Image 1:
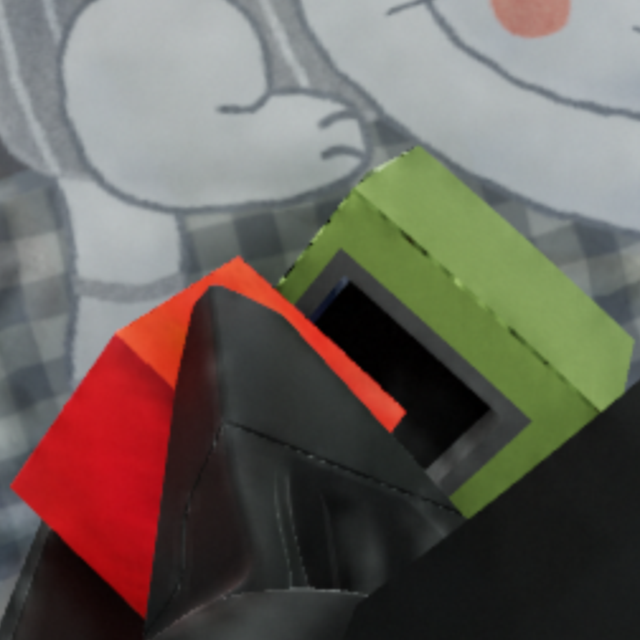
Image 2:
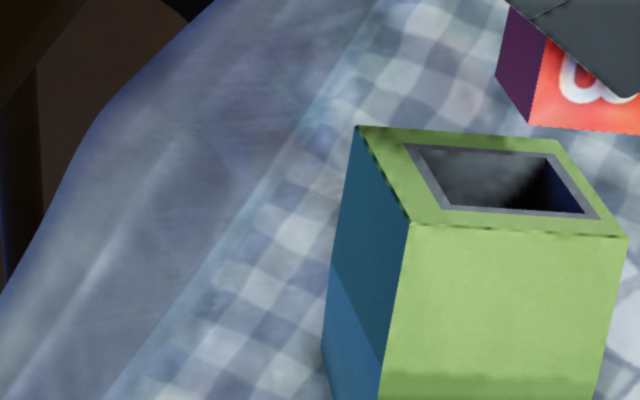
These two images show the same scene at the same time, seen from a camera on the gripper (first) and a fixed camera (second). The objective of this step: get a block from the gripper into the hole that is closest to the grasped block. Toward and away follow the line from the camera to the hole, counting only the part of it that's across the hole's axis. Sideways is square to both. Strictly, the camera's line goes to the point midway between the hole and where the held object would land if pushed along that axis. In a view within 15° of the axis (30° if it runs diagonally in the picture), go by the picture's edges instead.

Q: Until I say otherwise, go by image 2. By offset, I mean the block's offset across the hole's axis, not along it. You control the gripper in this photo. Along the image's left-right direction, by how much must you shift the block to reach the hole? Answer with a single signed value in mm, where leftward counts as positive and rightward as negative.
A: +12.8 mm
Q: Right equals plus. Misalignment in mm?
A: 12.8 mm
